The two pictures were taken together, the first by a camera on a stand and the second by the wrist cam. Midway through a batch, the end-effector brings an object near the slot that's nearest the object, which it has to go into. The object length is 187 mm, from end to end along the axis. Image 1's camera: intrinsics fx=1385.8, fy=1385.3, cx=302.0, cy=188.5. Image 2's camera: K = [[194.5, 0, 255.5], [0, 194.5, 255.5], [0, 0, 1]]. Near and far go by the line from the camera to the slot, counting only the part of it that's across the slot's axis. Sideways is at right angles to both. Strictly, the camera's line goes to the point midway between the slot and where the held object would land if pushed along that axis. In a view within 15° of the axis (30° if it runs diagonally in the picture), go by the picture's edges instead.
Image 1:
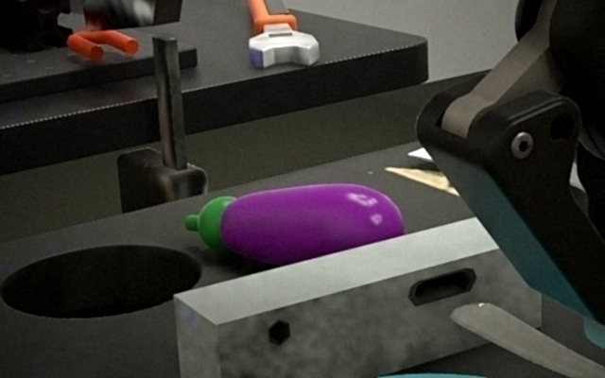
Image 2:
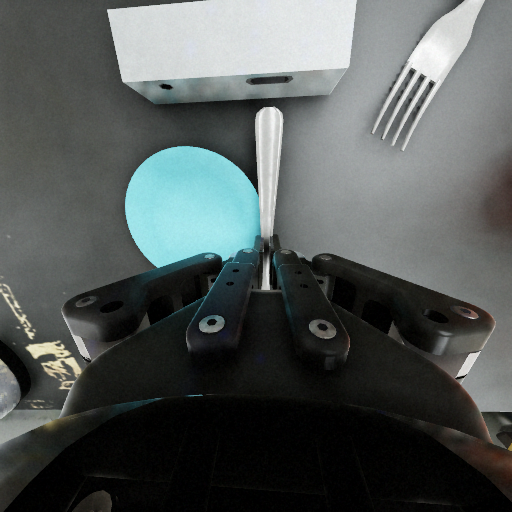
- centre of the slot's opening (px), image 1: (442, 286)
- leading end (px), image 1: (464, 307)
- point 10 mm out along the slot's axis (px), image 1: (462, 296)
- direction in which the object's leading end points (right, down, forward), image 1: [-0.48, -0.26, 0.84]
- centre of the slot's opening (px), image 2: (269, 80)
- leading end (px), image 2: (269, 107)
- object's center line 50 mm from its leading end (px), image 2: (267, 199)
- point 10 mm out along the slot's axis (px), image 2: (269, 103)
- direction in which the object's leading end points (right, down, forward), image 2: [0.00, -0.93, -0.38]
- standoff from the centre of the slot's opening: 10.6 mm
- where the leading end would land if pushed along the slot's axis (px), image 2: (269, 83)
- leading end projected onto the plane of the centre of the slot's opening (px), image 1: (443, 296)
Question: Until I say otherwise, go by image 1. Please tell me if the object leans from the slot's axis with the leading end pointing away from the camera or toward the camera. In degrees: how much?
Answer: 0 deg
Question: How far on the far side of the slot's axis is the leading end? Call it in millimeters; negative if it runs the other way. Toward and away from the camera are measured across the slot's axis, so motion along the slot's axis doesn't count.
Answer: 1.9
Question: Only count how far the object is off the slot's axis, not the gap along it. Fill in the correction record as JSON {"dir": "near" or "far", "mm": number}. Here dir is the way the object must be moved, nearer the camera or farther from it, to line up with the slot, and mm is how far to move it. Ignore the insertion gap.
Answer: {"dir": "near", "mm": 1.9}
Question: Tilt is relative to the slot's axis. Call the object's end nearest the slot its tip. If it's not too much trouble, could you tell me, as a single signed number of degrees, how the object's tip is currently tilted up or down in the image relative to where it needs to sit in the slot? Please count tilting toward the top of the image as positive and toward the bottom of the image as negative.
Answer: +2°
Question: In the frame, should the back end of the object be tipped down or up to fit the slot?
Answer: up
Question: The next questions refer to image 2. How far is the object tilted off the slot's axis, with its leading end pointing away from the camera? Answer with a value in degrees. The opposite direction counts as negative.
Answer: -1
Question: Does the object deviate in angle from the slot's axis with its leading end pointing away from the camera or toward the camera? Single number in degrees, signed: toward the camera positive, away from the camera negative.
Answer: 1
